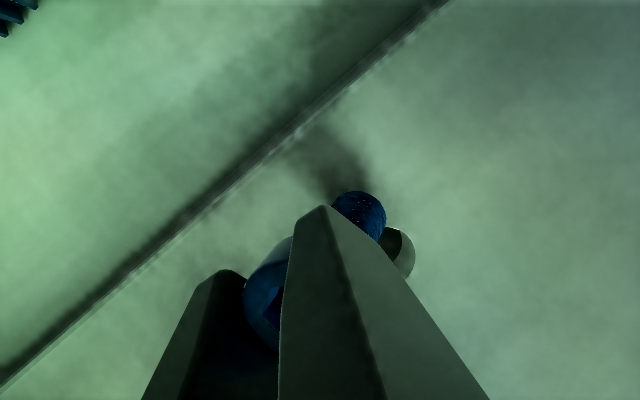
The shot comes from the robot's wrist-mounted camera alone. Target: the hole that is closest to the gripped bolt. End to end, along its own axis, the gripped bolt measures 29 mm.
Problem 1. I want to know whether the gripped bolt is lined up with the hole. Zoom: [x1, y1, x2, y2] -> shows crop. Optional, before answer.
[240, 100, 490, 350]
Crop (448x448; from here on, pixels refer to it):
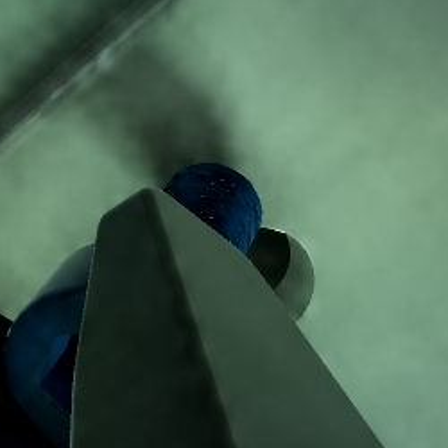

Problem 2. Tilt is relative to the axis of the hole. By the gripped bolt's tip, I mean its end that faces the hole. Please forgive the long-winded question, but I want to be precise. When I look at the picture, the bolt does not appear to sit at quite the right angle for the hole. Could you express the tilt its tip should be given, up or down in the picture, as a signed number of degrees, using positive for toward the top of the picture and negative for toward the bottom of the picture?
-15°

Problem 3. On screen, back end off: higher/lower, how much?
Lower, 15°
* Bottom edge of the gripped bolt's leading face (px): [216, 254]
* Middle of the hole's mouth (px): [259, 281]
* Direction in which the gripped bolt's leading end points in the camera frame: [0.30, -0.36, 0.88]
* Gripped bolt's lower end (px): [212, 208]

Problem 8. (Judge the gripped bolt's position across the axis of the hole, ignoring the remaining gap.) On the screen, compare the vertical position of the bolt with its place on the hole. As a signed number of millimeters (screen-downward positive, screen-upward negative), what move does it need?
+6.7 mm

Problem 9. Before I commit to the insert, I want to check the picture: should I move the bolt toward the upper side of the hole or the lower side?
Move it toward the lower side in the picture.

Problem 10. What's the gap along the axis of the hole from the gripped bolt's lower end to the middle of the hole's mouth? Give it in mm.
Hard to tell from nearly end-on: about 0 to 13 mm. A look from the side would help.
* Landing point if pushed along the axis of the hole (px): [209, 202]
